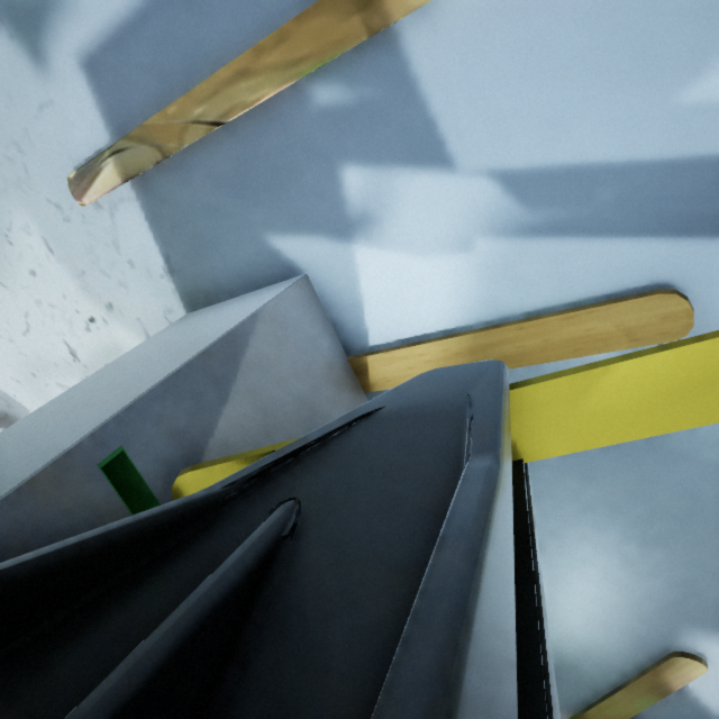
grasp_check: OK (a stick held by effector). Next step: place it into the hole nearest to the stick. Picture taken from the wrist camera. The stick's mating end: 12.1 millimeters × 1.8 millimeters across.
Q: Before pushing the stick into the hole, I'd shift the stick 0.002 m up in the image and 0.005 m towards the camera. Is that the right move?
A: No. Tilt the stick's rear end 9.5 degrees down in the image and 21.5 degrees towards the camera, pivoting on its leading end. Turn it 2.7 degrees clockwise, as seen from its rear end. Then make that move, and push it straight in.

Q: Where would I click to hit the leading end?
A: [178, 503]

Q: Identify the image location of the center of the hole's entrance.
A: [137, 495]

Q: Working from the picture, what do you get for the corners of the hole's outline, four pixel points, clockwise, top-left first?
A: [100, 468], [123, 450], [170, 520], [150, 540]

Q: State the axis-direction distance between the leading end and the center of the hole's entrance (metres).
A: 0.004 m

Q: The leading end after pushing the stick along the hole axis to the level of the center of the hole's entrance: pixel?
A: [164, 504]
